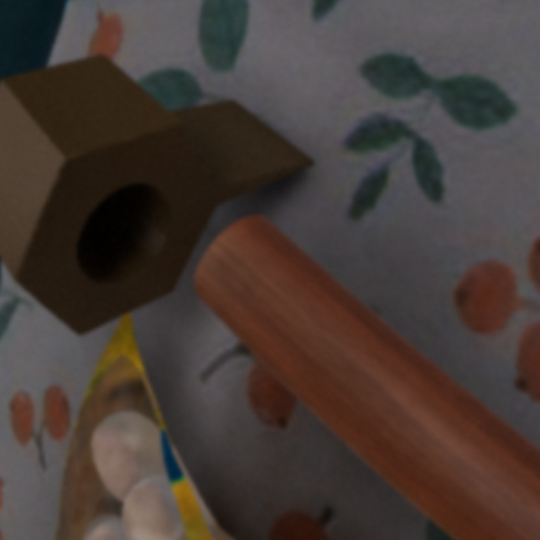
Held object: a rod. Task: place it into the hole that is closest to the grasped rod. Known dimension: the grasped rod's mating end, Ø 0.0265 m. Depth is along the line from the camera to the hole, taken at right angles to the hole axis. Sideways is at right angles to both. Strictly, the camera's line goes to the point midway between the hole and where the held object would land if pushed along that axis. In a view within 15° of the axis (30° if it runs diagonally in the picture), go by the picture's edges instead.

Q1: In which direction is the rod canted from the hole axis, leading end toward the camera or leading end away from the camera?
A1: Toward

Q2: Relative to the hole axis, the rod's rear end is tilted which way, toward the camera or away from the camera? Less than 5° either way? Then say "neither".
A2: Away

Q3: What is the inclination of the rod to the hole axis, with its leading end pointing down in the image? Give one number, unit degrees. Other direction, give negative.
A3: -1

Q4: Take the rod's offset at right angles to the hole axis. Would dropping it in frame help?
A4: Yes

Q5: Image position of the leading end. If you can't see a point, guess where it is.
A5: [233, 256]

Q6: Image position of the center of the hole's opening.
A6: [125, 234]

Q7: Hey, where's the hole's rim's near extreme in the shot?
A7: [95, 206]

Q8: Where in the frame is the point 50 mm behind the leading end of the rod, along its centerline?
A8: [380, 392]

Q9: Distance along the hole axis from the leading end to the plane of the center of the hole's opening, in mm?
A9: 35 mm

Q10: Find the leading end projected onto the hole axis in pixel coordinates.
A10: [195, 309]

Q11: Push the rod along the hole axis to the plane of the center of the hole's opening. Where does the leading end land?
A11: [160, 186]
